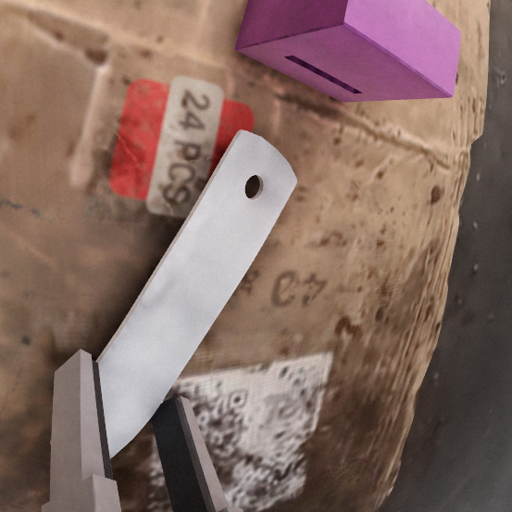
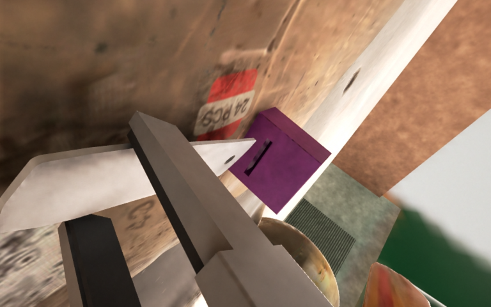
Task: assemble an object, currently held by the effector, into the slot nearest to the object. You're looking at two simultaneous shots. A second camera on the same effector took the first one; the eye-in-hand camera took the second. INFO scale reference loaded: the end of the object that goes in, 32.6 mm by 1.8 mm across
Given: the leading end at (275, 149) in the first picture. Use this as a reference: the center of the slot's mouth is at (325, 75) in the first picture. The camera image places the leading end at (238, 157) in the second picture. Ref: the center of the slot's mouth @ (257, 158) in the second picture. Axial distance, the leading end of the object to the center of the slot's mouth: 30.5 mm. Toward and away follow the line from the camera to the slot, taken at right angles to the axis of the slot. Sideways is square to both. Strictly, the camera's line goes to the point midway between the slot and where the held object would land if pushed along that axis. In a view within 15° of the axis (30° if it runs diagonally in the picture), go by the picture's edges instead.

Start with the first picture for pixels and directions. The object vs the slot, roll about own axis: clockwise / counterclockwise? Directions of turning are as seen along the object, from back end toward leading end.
Clockwise
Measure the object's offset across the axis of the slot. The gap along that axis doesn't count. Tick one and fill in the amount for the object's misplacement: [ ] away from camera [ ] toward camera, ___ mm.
Toward camera, 4 mm
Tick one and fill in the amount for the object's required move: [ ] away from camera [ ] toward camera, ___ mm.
Away from camera, 4 mm
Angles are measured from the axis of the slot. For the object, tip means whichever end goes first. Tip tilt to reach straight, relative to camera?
10.8° toward the camera.
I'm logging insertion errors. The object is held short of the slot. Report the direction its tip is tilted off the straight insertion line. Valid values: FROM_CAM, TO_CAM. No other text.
FROM_CAM
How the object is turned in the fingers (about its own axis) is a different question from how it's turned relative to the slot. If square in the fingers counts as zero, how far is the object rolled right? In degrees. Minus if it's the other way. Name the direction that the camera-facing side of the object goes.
7.1
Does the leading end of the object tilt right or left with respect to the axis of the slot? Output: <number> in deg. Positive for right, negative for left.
13.9
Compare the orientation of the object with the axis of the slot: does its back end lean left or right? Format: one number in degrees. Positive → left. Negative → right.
13.9
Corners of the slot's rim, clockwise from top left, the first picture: (283, 56), (292, 55), (363, 93), (353, 93)
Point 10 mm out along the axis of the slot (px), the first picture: (319, 102)
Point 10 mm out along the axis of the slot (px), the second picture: (250, 162)
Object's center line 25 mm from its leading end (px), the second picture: (220, 160)
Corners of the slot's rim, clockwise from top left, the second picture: (267, 137), (272, 142), (248, 176), (243, 172)
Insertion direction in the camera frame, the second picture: [0.52, -0.29, 0.81]
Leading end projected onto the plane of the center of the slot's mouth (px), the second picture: (261, 144)
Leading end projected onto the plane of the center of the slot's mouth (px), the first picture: (297, 64)
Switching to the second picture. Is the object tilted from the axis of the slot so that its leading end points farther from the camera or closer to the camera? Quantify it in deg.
16.3° farther
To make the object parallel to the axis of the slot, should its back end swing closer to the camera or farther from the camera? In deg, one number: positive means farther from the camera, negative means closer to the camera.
16.3
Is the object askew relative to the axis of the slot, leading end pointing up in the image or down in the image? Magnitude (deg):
6.6° down
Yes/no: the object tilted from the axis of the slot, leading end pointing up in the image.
No
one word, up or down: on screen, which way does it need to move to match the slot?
down
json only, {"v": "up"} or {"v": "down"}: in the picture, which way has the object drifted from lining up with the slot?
{"v": "up"}
